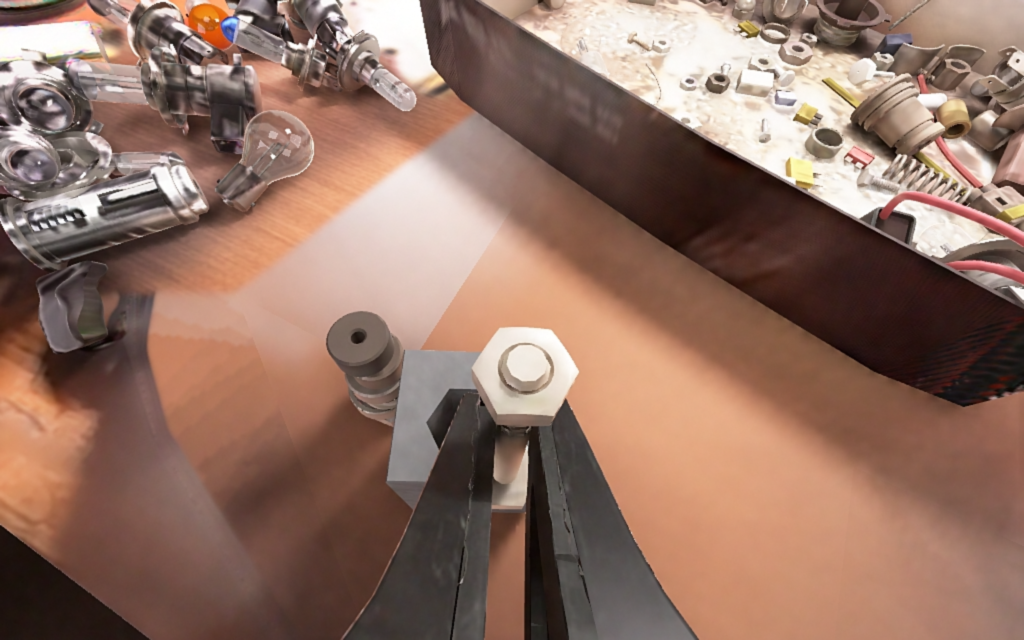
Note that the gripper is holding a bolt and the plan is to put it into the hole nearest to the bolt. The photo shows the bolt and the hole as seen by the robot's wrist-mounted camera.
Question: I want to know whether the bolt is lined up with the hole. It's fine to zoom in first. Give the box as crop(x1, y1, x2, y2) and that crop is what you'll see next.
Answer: crop(330, 290, 680, 640)
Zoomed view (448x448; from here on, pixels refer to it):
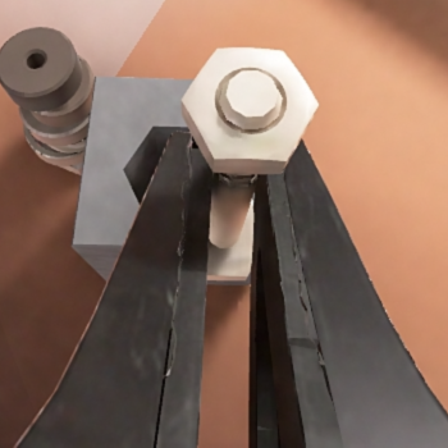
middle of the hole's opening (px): [175, 170]
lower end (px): [222, 238]
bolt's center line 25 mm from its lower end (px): [229, 204]
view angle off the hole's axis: 17°
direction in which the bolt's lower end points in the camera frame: [-0.06, 0.49, 0.87]
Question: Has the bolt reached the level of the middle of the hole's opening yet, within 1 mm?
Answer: yes
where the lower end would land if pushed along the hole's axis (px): [222, 239]
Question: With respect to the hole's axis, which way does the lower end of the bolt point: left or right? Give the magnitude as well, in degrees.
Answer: 0°
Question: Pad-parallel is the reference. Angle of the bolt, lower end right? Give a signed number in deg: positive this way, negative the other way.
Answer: 0
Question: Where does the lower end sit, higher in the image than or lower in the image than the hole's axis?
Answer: lower
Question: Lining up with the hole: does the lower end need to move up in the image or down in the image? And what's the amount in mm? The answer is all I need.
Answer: 12.9 mm up
